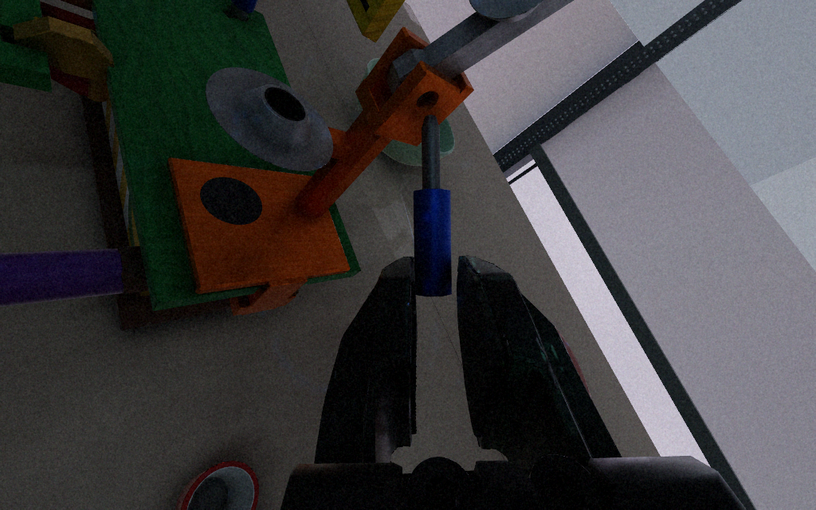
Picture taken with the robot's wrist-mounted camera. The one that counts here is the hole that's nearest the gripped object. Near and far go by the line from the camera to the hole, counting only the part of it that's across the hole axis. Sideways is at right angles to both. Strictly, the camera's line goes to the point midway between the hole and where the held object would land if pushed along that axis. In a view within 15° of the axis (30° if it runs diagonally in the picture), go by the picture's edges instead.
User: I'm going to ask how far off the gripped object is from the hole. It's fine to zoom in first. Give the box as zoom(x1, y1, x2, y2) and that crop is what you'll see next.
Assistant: zoom(390, 60, 530, 200)
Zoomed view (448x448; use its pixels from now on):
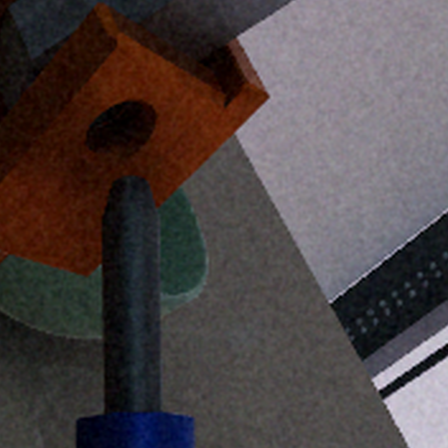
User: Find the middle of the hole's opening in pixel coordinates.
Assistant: [118, 132]
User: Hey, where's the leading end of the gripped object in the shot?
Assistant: [130, 181]
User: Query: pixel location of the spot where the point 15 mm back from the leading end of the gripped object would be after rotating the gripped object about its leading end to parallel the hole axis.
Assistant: [188, 302]
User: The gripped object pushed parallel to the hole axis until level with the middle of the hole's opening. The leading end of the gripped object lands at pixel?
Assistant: [118, 158]
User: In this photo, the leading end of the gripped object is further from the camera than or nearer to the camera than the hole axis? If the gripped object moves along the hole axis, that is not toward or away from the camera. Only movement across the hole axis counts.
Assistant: Further
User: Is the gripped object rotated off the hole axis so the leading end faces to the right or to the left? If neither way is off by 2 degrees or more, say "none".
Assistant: Right
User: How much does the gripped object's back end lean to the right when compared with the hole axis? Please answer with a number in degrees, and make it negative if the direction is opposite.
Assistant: -25
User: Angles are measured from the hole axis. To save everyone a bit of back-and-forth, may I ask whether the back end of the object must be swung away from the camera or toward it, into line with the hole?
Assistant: Toward
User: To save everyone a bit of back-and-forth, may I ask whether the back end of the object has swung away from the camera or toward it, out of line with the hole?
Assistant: Away
